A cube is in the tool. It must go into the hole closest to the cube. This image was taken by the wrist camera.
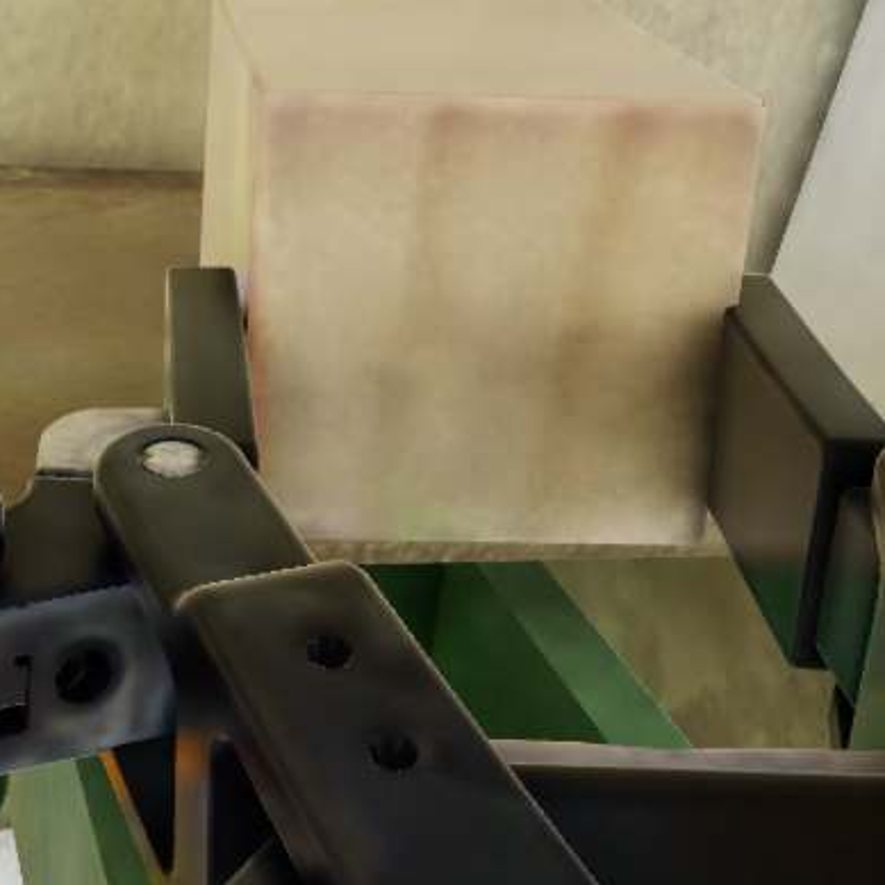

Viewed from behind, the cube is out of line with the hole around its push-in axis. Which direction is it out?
Clockwise
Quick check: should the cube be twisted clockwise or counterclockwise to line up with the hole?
counterclockwise
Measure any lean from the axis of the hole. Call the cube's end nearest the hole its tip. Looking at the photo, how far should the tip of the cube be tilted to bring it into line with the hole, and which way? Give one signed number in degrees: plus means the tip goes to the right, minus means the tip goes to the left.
-3°
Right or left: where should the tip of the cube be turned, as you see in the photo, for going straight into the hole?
left
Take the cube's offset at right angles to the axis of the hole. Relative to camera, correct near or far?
Near
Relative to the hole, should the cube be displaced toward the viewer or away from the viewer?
Toward the viewer
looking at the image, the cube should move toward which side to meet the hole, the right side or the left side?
the left side
